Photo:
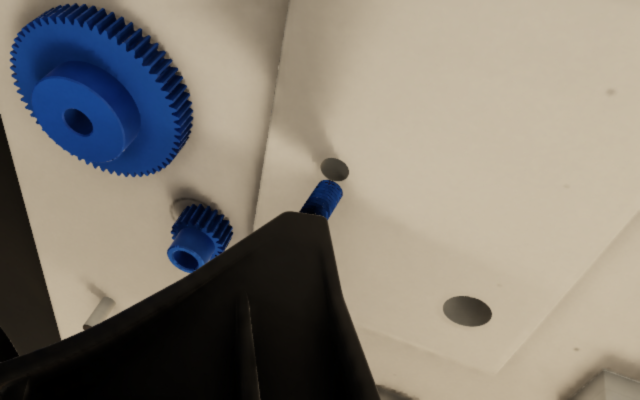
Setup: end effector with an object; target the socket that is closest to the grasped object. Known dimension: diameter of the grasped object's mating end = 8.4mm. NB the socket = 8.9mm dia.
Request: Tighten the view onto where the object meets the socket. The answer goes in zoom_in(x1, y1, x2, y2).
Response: zoom_in(280, 120, 390, 230)
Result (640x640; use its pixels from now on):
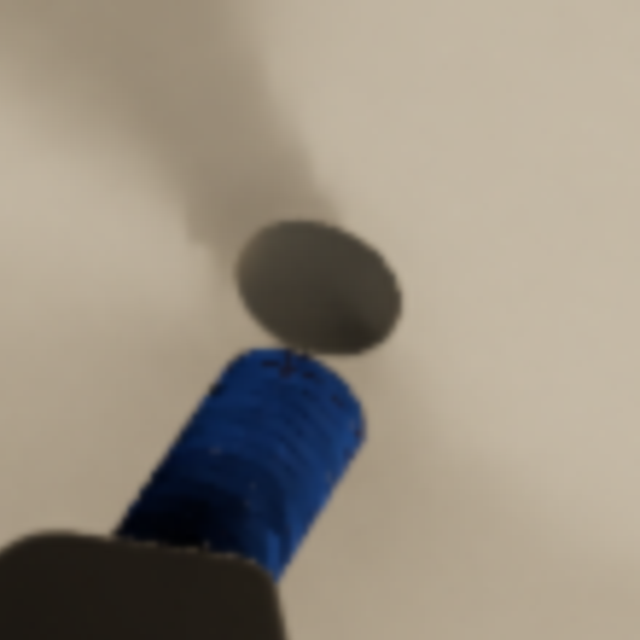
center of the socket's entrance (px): [317, 290]
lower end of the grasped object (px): [291, 408]
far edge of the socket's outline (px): [292, 347]
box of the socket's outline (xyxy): [237, 223, 398, 356]
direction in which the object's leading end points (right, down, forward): [0.39, -0.60, 0.70]
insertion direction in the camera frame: [0.28, -0.66, 0.70]
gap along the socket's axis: 6.1 mm
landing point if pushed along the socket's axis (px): [322, 334]

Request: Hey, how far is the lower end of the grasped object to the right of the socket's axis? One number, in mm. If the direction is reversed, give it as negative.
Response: 1.2

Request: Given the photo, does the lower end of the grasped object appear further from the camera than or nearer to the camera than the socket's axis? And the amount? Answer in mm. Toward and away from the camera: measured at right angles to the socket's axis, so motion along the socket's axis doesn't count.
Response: further, 2.7 mm

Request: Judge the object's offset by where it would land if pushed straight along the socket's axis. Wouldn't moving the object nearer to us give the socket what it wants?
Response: Yes

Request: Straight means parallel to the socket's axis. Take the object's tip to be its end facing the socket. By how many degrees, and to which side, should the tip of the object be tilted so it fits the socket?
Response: 7° to the left

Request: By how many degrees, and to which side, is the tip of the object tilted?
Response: 7° to the right

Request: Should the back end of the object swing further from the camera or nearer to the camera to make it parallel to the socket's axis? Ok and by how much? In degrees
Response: further, 1°
